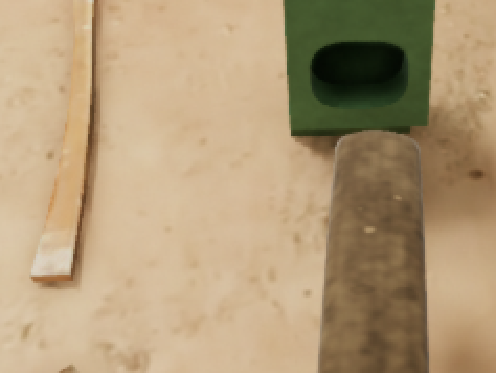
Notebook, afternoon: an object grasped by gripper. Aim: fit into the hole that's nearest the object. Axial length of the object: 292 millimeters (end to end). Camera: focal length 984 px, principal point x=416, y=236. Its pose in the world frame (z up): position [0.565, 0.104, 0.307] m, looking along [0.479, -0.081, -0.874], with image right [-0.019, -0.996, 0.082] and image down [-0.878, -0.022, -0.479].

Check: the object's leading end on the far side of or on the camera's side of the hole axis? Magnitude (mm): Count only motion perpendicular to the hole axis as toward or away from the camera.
Far side, 4 mm
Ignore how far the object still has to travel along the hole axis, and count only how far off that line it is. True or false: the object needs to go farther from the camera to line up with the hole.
False
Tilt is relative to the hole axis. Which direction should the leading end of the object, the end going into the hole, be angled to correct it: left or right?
left
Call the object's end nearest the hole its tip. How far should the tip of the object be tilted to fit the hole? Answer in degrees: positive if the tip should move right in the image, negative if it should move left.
-6°
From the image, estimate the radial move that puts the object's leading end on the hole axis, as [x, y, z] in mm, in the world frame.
[1.0, 2.7, 3.2]
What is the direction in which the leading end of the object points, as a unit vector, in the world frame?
[0.95, -0.02, -0.30]
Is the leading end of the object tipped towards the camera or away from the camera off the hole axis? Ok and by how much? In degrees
Towards, 1 degree
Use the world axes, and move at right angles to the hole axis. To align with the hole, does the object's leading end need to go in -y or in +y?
+y
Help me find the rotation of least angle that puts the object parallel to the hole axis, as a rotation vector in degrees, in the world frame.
[2, 2, 5]
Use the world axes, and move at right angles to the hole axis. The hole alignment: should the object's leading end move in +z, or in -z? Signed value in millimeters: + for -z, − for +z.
-3
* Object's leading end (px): x=377, y=150
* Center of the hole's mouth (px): x=359, y=75
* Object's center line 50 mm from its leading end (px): x=375, y=276
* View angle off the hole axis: 32 degrees
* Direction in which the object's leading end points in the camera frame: [-0.02, -0.69, 0.72]
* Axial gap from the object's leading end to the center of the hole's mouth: 34 mm
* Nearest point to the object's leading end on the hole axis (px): x=368, y=140
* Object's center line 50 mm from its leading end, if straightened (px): x=394, y=270
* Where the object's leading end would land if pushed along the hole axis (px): x=368, y=84
